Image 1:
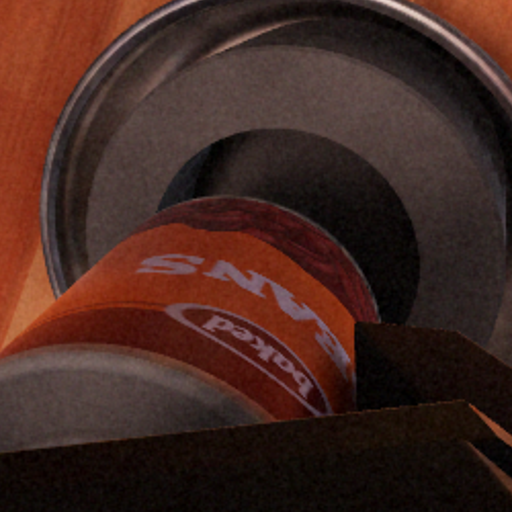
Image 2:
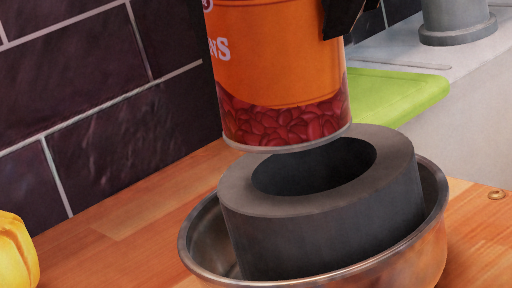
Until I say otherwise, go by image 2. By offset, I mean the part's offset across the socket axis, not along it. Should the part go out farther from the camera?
Yes
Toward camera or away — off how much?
3.9 mm toward the camera.
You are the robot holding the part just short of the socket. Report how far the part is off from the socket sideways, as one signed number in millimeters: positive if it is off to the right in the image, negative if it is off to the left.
-5.6 mm
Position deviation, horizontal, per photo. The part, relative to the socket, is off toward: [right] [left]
Left
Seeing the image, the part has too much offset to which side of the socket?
The left
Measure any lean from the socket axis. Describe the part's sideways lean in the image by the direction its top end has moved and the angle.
Right, 6°
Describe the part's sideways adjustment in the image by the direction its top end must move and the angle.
Left, 6°
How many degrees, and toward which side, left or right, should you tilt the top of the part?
6 degrees, left
